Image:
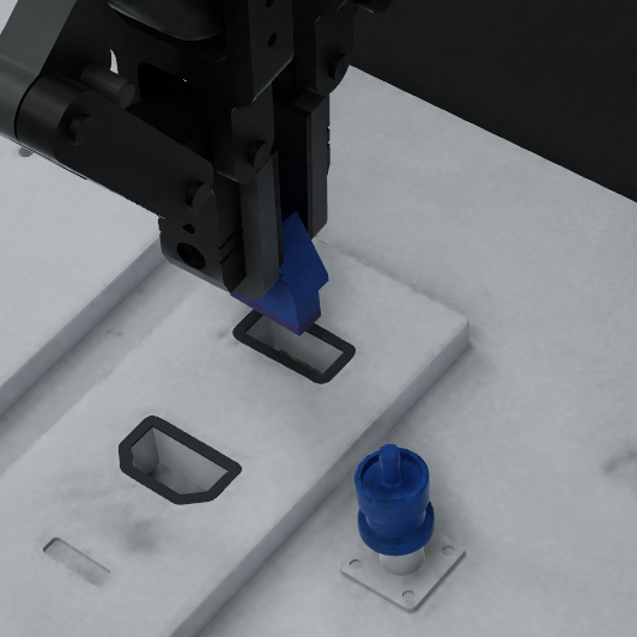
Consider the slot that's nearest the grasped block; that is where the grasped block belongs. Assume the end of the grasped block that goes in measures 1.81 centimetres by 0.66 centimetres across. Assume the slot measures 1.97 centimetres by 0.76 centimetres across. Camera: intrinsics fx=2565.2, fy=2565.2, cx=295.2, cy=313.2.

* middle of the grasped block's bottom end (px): x=275, y=305
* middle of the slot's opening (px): x=294, y=341
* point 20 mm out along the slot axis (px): x=285, y=273
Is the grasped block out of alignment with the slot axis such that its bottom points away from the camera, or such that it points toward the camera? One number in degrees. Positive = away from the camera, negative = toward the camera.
1
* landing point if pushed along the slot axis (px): x=279, y=336
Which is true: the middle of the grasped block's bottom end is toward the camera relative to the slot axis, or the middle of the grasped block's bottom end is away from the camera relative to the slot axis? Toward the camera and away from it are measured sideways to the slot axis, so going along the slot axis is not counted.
away
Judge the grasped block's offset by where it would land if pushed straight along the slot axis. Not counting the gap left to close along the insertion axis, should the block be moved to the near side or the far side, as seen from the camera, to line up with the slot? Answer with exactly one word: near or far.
near
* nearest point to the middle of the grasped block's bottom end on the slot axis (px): x=290, y=310
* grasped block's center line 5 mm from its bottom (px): x=273, y=289
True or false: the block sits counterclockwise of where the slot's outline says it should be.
False.
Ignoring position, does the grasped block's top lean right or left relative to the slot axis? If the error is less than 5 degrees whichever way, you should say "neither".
neither
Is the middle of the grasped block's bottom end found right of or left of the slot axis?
left
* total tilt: 1 degree
